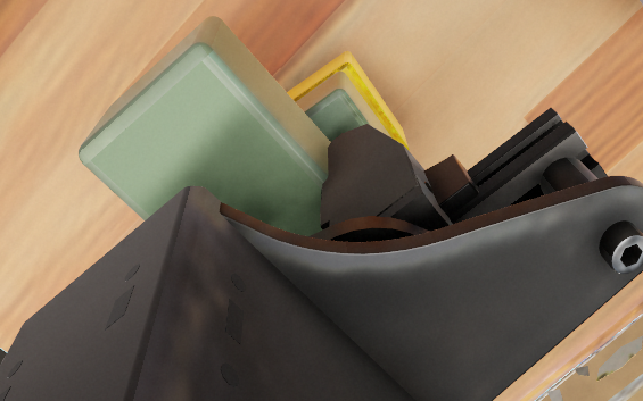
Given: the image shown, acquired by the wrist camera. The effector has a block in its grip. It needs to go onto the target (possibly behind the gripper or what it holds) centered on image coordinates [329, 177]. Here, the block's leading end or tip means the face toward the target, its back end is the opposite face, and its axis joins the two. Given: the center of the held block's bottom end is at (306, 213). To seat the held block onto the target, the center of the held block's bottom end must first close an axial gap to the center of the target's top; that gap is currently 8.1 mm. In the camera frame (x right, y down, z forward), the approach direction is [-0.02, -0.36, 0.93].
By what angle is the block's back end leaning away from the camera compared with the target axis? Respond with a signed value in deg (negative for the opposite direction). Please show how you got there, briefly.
Leading end at (306, 213)
10 mm back along its center line: (306, 233)
If it were straight, that would be at (303, 229)
The difference has a component of 3.7 px farther from the camera
At about 4.5 px/mm, that's 3.7 / 4.5 = 0.8 mm
Its back end leans asin(0.8 / 10) = 5° that way, so its leading end points closer to the camera
Answer: 5
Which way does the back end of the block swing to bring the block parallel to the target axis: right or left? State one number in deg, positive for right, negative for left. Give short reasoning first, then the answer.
Leading end at (306, 213)
10 mm back along its center line: (306, 233)
If it were straight, that would be at (303, 229)
The difference has a component of 3.9 px right
At about 4.85 px/mm, that's 3.9 / 4.85 = 0.8 mm
Its back end leans asin(0.8 / 10) = 5° that way, so its leading end points left
Answer: -5
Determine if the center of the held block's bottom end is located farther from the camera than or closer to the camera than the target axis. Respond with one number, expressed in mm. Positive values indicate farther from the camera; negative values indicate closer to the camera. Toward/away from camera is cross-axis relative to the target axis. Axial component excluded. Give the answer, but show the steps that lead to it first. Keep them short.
Leading end at (306, 213), target at (329, 177)
Gap along the axis ≈ 8.1 mm
Pushed straight on, it lands at (308, 202)
Its miss has a component of 27.6 px farther from the camera
Scale that way ≈ 4.17 px/mm
Offset = 27.6 / 4.17 = 6.6 mm
Answer: 6.6
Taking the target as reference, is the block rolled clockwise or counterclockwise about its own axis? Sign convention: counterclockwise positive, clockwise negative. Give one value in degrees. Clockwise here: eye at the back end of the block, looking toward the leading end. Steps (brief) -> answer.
Across its leading end, its midline runs from (255, 253) to (359, 172)
Matched to the target, that would run from (255, 254) to (358, 172)
So it's rolled about 0°
Answer: 0
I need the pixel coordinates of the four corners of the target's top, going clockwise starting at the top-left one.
(236, 169), (337, 84), (421, 185), (322, 262)
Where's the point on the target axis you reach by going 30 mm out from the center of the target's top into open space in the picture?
(325, 222)
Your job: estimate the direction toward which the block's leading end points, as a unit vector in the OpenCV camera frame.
[-0.09, -0.44, 0.89]
